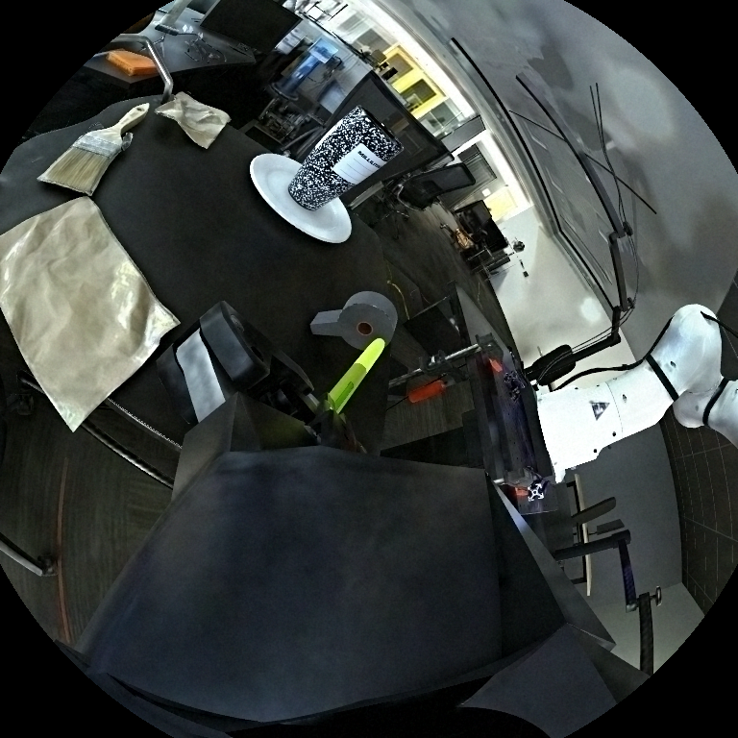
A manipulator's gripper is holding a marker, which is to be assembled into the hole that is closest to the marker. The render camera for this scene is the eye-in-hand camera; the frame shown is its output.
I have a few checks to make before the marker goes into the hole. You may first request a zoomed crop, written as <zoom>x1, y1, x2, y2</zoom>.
<zoom>310, 300, 410, 400</zoom>
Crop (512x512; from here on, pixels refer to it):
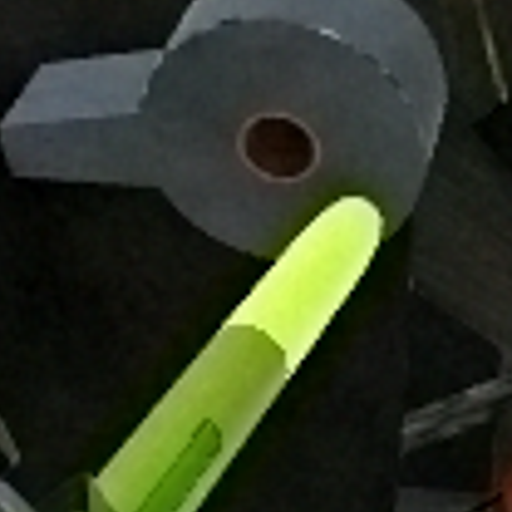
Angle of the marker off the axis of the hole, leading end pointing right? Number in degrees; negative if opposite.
+10
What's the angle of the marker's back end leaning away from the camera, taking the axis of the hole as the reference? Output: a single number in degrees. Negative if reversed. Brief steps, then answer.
Leading end at (358, 219)
50 mm back along its center line: (251, 357)
If it were straight, that would be at (291, 417)
The difference has a component of 34.8 px closer to the camera
At about 4.72 px/mm, that's 34.8 / 4.72 = 7.4 mm
Its back end leans asin(7.4 / 50) = 9° that way, so its leading end points farther from the camera
So: -9
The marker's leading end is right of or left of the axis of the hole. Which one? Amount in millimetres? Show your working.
Leading end at (358, 219), hole at (278, 147)
Gap along the axis ≈ 13.4 mm
Pushed straight in, it lands at (372, 175)
Its miss has a component of 98.0 px right
Scale that way ≈ 5.51 px/mm
Offset = 98.0 / 5.51 = 17.8 mm
So: Right, 17.8 mm
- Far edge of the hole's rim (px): (269, 174)
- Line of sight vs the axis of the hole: 37°
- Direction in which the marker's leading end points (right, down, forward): [0.35, -0.48, 0.81]
